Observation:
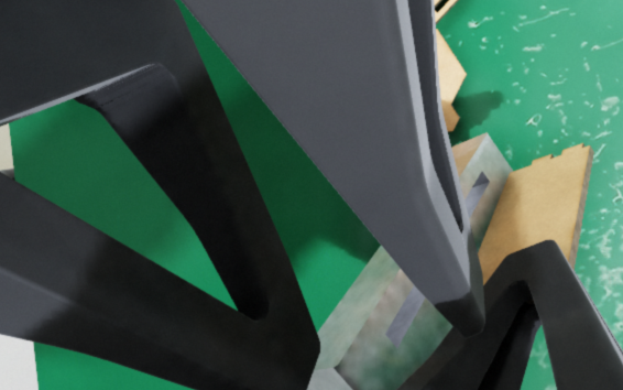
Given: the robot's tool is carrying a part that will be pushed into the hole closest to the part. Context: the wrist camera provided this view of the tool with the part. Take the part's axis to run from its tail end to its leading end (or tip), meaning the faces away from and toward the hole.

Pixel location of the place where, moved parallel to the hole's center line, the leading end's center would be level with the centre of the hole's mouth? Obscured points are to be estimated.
x=484, y=232

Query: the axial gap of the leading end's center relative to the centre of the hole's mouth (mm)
2.2 mm

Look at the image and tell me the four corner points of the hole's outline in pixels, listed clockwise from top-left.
x=482, y=170, x=489, y=181, x=397, y=348, x=385, y=334

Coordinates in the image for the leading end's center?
x=490, y=230

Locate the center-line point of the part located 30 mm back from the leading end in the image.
x=578, y=205

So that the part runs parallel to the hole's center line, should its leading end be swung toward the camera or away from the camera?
Away

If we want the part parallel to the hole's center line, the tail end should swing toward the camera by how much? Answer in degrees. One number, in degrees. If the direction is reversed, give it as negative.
4

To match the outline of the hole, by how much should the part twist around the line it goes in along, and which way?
Clockwise, 2°.

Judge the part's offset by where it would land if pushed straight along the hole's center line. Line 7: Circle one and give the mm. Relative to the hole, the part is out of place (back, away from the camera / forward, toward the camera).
Back, away from the camera, 17.4 mm

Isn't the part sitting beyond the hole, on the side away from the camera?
Yes

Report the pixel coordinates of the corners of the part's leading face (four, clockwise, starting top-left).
x=509, y=172, x=514, y=178, x=464, y=309, x=458, y=301

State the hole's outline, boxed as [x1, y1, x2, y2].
[385, 170, 489, 348]

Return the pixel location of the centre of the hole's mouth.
x=447, y=243

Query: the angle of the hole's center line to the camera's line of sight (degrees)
48°
